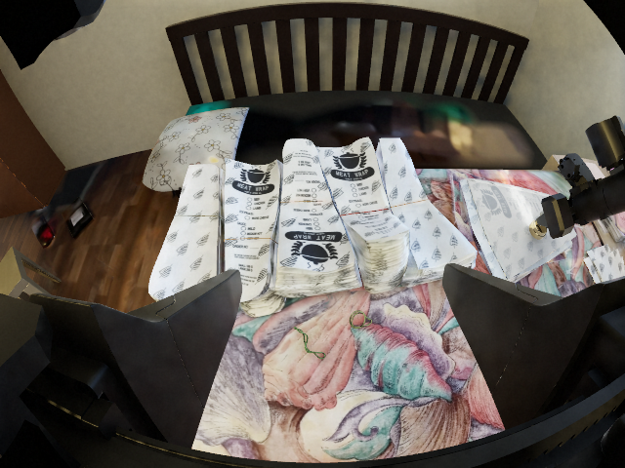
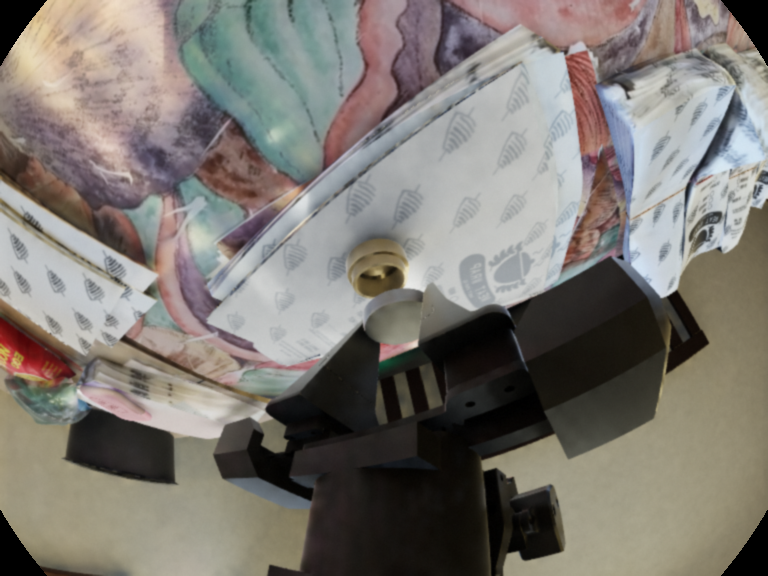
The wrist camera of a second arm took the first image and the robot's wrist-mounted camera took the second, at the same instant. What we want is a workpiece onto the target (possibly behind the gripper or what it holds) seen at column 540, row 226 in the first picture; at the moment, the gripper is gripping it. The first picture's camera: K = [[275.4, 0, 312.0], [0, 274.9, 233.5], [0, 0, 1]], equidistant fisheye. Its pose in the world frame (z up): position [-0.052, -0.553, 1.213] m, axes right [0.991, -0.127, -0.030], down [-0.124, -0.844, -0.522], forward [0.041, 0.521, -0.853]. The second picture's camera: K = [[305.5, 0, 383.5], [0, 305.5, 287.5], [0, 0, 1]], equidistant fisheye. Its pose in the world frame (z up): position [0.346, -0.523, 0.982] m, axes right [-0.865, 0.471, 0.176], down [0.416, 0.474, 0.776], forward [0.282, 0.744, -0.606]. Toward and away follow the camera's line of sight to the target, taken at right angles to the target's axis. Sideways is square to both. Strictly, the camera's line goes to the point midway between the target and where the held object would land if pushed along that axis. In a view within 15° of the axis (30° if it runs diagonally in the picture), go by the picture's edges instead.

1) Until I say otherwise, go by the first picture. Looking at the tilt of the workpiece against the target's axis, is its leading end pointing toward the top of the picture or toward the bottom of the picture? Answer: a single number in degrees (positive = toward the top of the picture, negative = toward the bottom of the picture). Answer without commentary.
+5.9
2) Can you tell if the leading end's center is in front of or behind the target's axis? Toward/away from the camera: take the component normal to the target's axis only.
in front
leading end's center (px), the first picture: (546, 219)
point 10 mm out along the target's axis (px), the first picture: (543, 223)
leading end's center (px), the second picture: (398, 312)
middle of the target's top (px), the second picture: (380, 282)
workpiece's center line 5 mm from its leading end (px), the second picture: (400, 320)
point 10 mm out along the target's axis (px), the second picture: (383, 295)
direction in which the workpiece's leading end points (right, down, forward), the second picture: [-0.12, -0.72, 0.68]
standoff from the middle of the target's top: 26.5 mm
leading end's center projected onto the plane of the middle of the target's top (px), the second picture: (389, 275)
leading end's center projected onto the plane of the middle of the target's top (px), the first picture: (539, 227)
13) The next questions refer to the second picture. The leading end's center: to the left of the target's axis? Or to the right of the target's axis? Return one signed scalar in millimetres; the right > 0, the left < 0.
+6.1
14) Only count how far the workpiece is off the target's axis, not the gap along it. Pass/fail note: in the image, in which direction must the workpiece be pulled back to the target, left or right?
Left
